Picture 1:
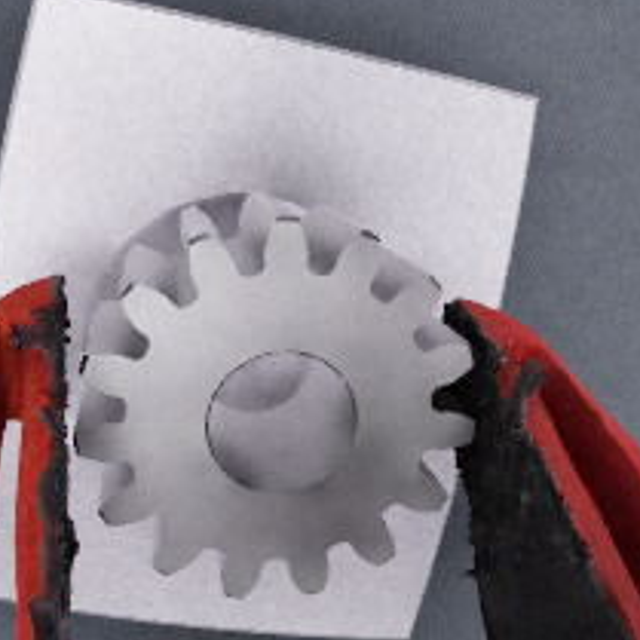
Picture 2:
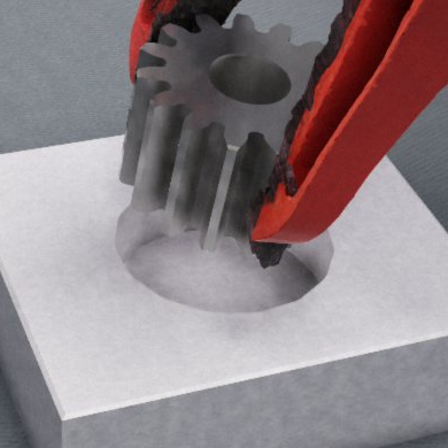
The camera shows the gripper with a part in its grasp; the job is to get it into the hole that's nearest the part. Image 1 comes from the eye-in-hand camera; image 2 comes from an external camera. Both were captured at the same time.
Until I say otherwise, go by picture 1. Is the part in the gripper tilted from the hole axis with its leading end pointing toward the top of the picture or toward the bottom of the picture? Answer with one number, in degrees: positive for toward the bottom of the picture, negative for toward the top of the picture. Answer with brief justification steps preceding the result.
Leading end at (254, 356)
20 mm back along its center line: (274, 406)
If it were straight, that would be at (295, 396)
The difference has a component of 9.3 px toward the bottom of the picture
At about 8.89 px/mm, that's 9.3 / 8.89 = 1.0 mm
Its back end leans asin(1.0 / 20) = 3° that way, so its leading end points toward the top of the picture
Final answer: -3

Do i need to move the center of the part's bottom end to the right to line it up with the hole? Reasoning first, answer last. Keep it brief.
Leading end at (254, 356), hole at (235, 347)
Gap along the axis ≈ 16.1 mm
Pushed straight in, it lands at (229, 332)
Its miss has a component of 6.7 px to the left
Scale that way ≈ 6.71 px/mm
Offset = 6.7 / 6.71 = 1.0 mm
Final answer: yes

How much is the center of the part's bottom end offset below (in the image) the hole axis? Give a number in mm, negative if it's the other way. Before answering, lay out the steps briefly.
Leading end at (254, 356), hole at (235, 347)
Gap along the axis ≈ 16.1 mm
Pushed straight in, it lands at (229, 332)
Its miss has a component of 14.6 px toward the top of the picture
Scale that way ≈ 6.66 px/mm
Offset = 14.6 / 6.66 = 2.2 mm
Final answer: -2.2
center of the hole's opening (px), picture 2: (224, 239)
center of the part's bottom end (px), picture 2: (224, 182)
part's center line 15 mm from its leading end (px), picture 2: (238, 123)
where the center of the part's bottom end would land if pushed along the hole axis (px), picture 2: (218, 245)

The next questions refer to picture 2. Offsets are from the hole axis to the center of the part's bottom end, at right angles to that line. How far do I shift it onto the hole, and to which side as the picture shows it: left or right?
1.2 mm to the right

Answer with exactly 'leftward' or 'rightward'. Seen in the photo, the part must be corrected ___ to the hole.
rightward

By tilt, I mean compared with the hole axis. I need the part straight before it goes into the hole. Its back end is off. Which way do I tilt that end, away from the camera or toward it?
Away from the camera.

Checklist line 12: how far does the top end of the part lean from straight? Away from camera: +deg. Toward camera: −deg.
-3°
